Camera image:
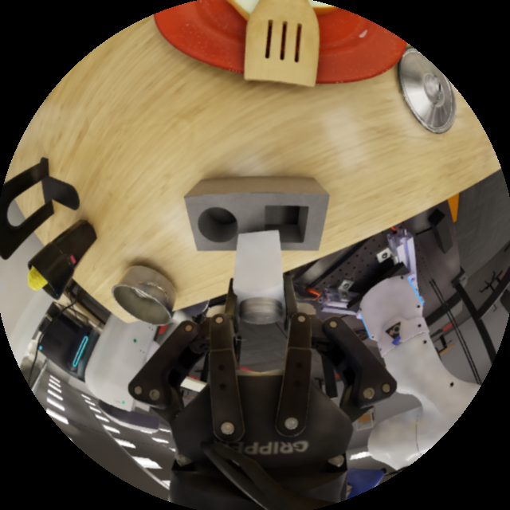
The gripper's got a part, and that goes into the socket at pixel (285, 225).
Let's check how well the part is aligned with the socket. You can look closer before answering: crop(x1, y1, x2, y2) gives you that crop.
crop(190, 170, 360, 340)
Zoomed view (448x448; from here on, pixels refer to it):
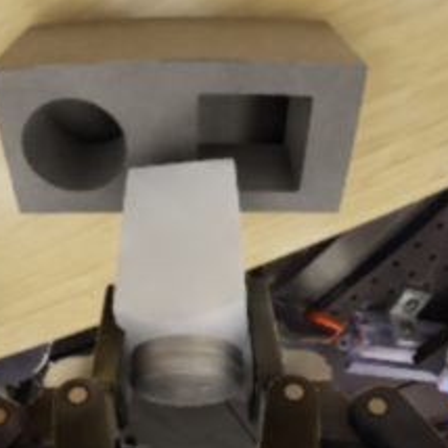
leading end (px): (187, 198)
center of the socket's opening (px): (252, 145)
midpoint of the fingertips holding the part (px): (187, 305)
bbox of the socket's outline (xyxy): [196, 93, 313, 191]
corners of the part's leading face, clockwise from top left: (127, 168), (233, 156), (240, 225), (149, 233)
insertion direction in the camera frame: [0.03, -0.64, 0.77]
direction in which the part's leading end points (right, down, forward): [0.02, -0.78, 0.63]
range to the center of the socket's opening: 16.1 cm
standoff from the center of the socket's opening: 9.4 mm
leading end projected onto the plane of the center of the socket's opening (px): (187, 182)
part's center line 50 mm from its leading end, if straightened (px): (186, 313)

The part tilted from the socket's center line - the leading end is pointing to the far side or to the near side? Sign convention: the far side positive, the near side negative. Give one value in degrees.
-11.5

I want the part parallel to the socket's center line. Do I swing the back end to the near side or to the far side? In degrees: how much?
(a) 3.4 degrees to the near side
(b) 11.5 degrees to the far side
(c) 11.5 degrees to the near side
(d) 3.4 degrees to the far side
c

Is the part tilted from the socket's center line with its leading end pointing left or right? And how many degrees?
right, 1.2 degrees

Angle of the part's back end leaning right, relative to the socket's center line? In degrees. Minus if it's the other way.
-1.2

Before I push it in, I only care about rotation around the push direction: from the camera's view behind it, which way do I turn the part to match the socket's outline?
Clockwise

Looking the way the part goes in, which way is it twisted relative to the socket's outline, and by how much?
Counterclockwise, 8.0°

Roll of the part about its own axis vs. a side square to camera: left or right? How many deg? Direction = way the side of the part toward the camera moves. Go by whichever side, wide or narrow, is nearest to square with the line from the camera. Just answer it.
left, 8.3 degrees

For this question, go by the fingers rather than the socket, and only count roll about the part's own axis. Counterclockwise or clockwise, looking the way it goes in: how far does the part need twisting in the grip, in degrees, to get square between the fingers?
clockwise, 7.0 degrees

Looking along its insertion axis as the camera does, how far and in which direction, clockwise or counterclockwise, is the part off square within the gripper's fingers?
It's 7.0° counterclockwise off square in the fingers.

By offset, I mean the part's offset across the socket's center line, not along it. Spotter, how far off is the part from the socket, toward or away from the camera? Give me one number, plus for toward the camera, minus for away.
-12.7 mm
